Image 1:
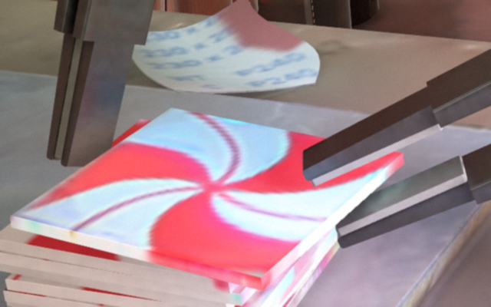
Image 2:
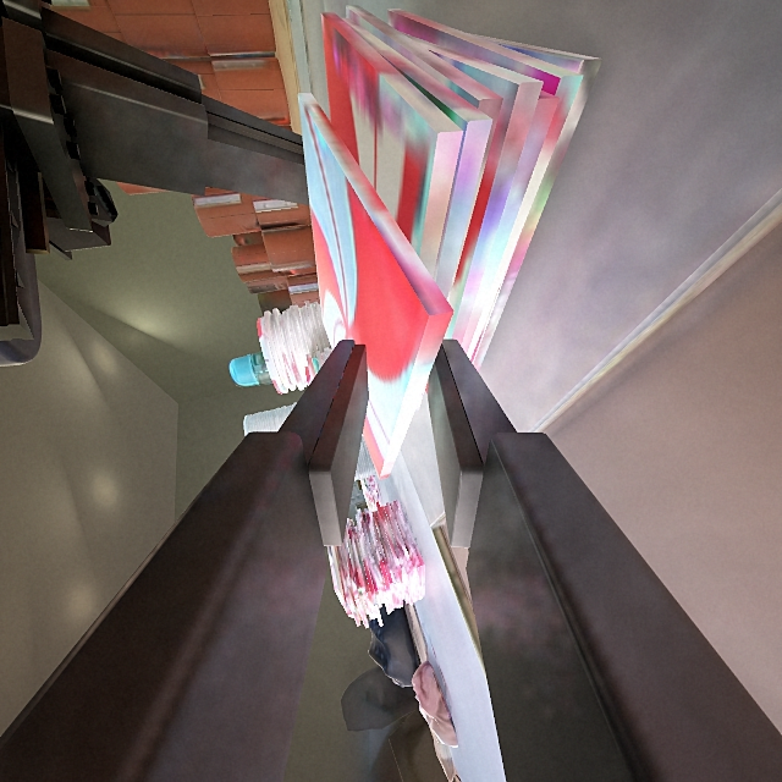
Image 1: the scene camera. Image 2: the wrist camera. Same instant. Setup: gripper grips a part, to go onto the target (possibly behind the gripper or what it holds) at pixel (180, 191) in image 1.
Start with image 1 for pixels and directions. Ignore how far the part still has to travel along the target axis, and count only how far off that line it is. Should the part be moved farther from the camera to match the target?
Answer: Yes
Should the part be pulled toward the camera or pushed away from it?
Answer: pushed
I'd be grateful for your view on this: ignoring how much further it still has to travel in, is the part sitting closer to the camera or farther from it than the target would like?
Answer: closer
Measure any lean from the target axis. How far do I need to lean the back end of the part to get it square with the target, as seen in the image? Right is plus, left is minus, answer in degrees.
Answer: -4.1°
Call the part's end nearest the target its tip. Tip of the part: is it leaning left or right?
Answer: Left.
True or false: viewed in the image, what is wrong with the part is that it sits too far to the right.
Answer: True
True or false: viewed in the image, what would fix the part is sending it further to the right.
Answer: False
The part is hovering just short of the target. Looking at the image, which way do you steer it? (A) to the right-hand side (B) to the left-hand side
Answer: B
